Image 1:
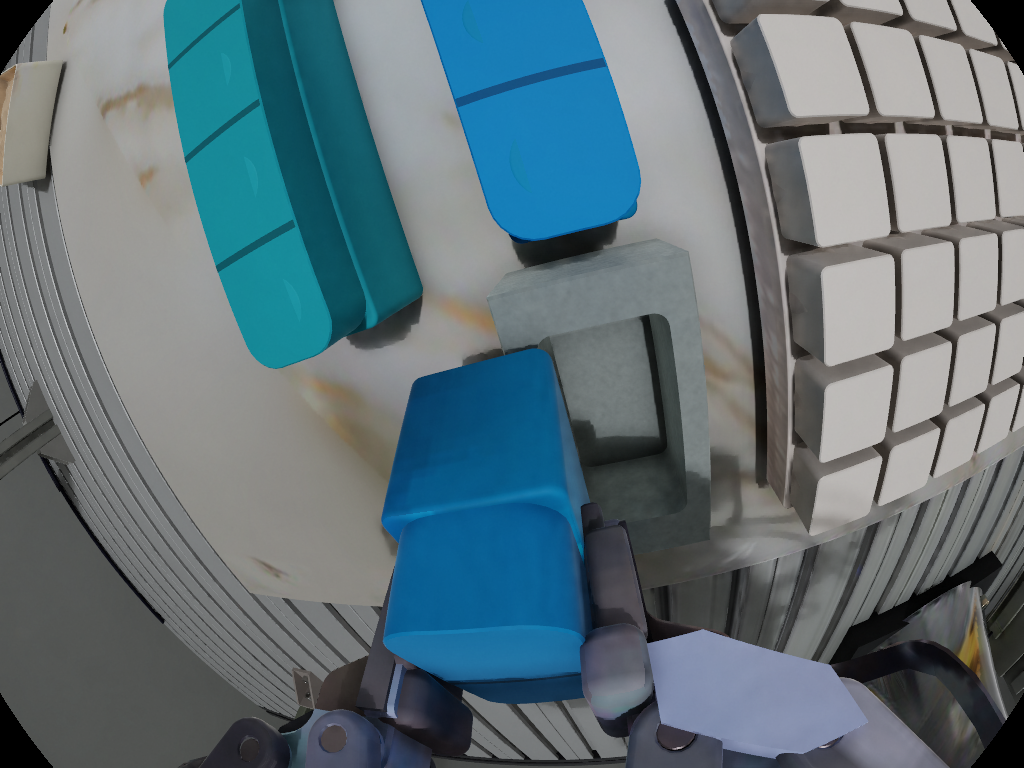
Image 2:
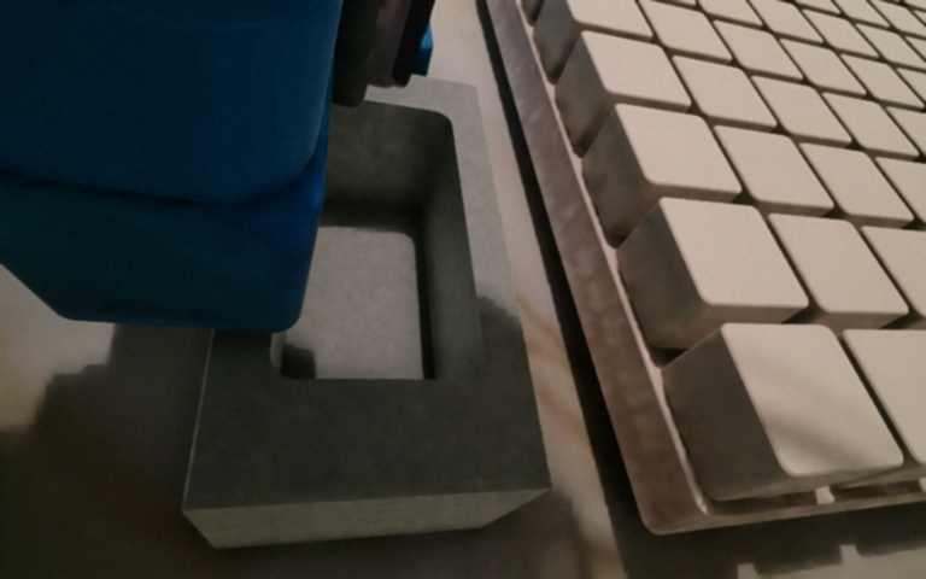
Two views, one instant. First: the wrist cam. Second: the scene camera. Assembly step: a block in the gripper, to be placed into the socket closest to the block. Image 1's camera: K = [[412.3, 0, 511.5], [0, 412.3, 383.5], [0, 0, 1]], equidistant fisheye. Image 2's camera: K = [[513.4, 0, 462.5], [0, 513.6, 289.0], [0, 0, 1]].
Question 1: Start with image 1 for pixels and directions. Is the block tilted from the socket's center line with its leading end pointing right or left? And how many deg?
left, 7°

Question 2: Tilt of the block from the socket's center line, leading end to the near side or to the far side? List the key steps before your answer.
Leading end at (515, 460)
50 mm back along its center line: (520, 648)
If it were straight, that would be at (480, 624)
The difference has a component of 28.8 px to the far side
At about 2.69 px/mm, that's 28.8 / 2.69 = 10.7 mm
Its back end leans asin(10.7 / 50) = 12° that way, so its leading end points to the near side
Answer: near side

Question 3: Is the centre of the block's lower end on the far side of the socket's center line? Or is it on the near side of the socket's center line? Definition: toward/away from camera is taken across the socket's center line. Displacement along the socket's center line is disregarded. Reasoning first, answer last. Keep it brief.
Image 1: leading end at (515, 460), socket at (622, 437)
Image 2: leading end at (211, 136), socket at (380, 215)
Let g be the gap along the axis, d the offset away from image 1's camera, and s the offset to the right in image 1
s ≈ -29.1 mm
In image 1 it looks 0.4 mm out along the axis: 0.54 g + 0.82 d + 0.19 s = 0.4
In image 2 it looks 6.2 mm out along the axis: 0.66 g - 0.75 d - 0.02 s = 6.2
Solving: g = 9.6 mm, d = 0.9 mm
Answer: far side
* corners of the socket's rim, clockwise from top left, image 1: (533, 339), (667, 310), (687, 510), (584, 529)
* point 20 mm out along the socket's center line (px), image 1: (631, 481)
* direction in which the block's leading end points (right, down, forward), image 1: [-0.01, -0.60, 0.80]
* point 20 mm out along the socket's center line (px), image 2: (397, 132)
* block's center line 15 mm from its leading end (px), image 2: (202, 73)
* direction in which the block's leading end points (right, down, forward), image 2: [-0.35, 0.32, 0.88]
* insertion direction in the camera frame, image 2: [-0.27, 0.53, 0.80]
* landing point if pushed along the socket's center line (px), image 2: (217, 178)
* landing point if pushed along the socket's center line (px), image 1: (519, 440)
